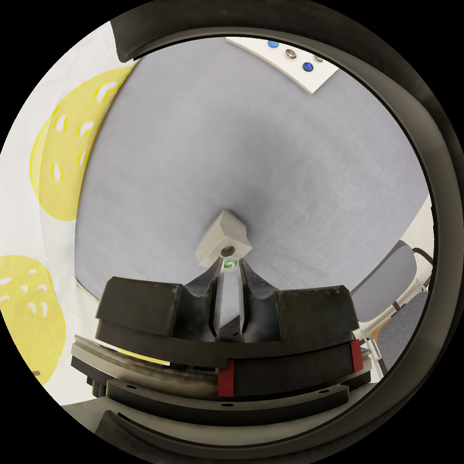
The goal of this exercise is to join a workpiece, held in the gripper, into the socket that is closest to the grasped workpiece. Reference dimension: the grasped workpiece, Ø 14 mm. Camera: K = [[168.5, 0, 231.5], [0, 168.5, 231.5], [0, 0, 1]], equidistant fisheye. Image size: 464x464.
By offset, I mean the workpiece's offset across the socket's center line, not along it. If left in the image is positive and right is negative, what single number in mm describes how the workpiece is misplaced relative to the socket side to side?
+2.8 mm
